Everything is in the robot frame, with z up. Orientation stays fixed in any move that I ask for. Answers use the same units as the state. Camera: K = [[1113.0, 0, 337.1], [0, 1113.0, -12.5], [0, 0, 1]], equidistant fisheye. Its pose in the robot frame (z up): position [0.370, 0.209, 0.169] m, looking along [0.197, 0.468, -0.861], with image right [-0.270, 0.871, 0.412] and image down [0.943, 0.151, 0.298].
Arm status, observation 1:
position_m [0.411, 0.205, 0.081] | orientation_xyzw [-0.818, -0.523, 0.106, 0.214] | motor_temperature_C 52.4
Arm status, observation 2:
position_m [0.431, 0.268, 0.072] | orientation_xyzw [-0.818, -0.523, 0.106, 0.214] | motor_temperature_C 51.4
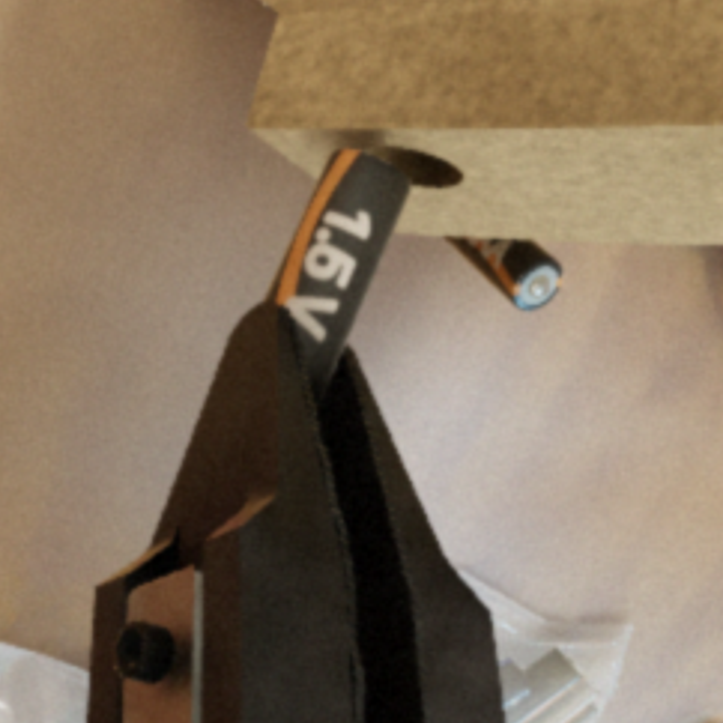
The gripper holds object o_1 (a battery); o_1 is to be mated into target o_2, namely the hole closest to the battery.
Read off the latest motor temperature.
51.4 C

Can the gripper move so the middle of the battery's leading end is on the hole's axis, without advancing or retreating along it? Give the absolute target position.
[0.434, 0.275, 0.071]

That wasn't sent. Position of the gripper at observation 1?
[0.411, 0.205, 0.081]

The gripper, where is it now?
[0.431, 0.268, 0.072]

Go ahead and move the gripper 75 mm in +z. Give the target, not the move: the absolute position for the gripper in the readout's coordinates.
[0.431, 0.268, 0.147]
